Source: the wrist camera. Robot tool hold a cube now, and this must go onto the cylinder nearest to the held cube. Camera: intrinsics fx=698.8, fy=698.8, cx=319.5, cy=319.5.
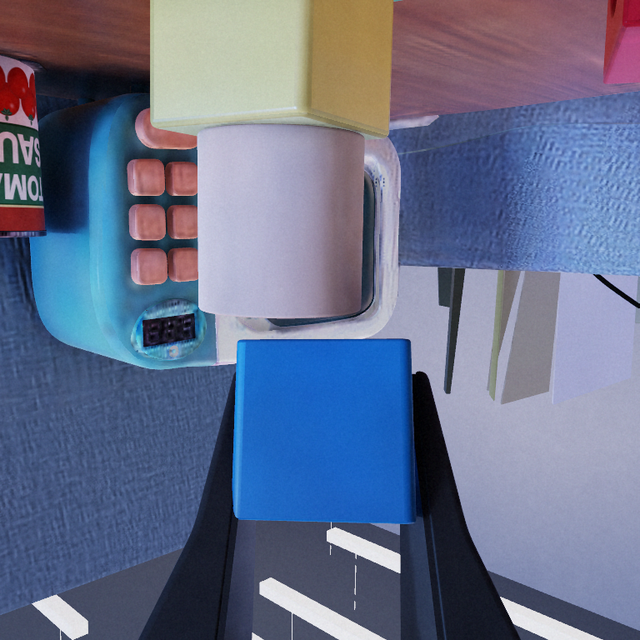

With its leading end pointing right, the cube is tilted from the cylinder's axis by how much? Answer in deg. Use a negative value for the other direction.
0
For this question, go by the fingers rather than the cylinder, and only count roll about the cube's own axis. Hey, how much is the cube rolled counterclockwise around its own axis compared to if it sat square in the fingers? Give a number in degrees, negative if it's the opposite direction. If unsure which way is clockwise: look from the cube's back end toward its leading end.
7
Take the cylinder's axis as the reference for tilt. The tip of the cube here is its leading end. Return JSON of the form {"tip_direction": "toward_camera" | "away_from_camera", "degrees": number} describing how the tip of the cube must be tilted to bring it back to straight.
{"tip_direction": "toward_camera", "degrees": 15}
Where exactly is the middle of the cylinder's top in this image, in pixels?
(280,308)
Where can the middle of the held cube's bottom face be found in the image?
(330,347)
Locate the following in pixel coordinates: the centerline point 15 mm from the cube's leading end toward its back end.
(330,430)
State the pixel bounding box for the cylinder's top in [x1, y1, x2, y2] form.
[198, 300, 360, 318]
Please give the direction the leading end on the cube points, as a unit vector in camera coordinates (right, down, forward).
[0.01, -0.99, 0.14]
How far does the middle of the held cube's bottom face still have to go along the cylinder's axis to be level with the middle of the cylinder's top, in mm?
7 mm
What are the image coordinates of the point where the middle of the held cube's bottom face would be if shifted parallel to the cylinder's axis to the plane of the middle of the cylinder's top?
(331,307)
